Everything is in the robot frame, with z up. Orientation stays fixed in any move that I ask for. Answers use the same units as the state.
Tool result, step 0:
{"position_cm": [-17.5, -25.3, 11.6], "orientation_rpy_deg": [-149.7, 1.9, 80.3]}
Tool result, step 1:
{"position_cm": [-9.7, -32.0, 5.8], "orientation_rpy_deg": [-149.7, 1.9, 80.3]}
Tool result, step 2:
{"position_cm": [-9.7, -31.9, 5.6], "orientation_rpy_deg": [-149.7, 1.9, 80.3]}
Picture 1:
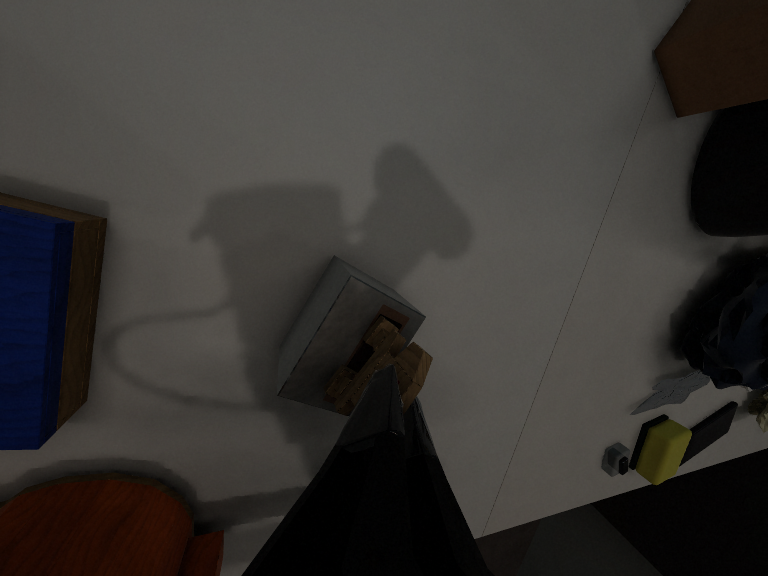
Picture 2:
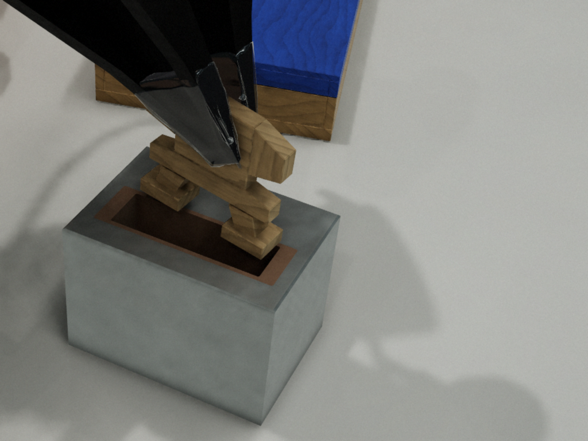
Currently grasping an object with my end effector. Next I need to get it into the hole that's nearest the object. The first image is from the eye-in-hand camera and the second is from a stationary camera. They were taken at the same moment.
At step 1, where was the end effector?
[-9.7, -32.0, 5.8]
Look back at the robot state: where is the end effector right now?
[-9.7, -31.9, 5.6]
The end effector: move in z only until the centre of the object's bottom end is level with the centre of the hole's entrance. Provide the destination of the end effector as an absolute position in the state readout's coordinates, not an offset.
[-9.7, -31.9, 5.3]
